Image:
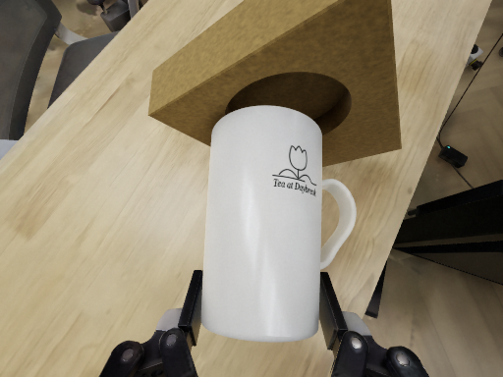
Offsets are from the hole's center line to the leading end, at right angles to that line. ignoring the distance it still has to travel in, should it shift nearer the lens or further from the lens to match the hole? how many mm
nearer the lens, 15.8 mm
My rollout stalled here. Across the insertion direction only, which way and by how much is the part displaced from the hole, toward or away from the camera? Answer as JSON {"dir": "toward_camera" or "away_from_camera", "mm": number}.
{"dir": "away_from_camera", "mm": 15.8}
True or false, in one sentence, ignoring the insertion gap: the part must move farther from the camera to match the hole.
False, it must not move farther from the camera.
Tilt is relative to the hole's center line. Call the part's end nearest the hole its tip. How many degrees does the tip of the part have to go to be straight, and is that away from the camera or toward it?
5.2°, toward the camera
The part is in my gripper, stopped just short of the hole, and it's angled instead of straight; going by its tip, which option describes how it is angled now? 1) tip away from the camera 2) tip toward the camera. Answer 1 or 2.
1
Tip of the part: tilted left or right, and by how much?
Right by 4.1°
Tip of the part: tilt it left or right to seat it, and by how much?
Left by 4.1°
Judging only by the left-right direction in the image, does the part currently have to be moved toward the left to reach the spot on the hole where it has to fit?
No
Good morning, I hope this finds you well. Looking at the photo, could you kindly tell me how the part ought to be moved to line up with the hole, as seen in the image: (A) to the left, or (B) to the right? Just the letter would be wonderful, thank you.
B
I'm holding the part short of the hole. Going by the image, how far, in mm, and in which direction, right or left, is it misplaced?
16.1 mm, left
